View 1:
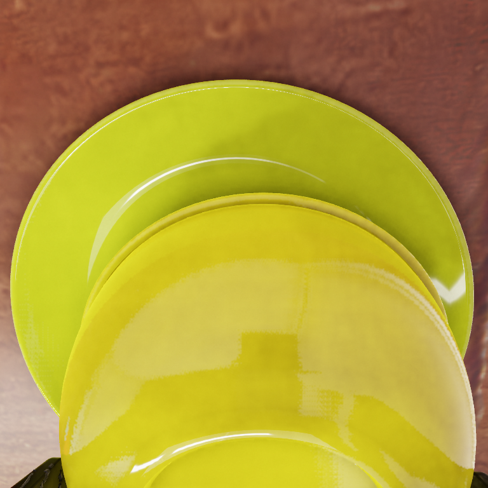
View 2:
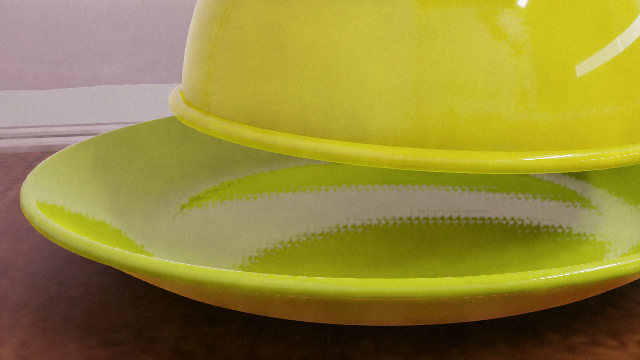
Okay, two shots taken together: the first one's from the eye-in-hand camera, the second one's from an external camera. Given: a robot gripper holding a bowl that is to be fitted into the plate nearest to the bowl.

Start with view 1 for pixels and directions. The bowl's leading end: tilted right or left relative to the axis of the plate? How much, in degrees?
1° left
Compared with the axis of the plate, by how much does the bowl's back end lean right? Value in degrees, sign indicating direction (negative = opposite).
1
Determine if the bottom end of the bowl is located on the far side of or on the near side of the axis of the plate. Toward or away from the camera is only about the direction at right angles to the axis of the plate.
Far side
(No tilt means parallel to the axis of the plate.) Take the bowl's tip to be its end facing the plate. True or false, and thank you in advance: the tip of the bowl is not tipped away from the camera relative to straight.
True
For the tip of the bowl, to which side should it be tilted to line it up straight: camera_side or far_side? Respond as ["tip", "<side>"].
["tip", "far_side"]
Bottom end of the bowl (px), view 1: (261, 369)
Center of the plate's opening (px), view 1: (235, 330)
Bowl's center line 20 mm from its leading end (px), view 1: (261, 419)
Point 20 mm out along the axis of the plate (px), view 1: (231, 366)
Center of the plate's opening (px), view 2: (382, 154)
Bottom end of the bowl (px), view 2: (422, 112)
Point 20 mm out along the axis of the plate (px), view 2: (382, 65)
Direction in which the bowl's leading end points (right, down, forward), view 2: [-0.04, 0.97, 0.26]
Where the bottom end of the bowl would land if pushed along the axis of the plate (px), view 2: (422, 144)
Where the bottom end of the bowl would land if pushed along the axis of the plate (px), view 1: (260, 355)
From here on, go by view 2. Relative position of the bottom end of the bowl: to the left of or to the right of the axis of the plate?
Right
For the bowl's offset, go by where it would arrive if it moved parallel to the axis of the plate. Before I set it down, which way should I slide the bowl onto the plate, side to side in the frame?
Left
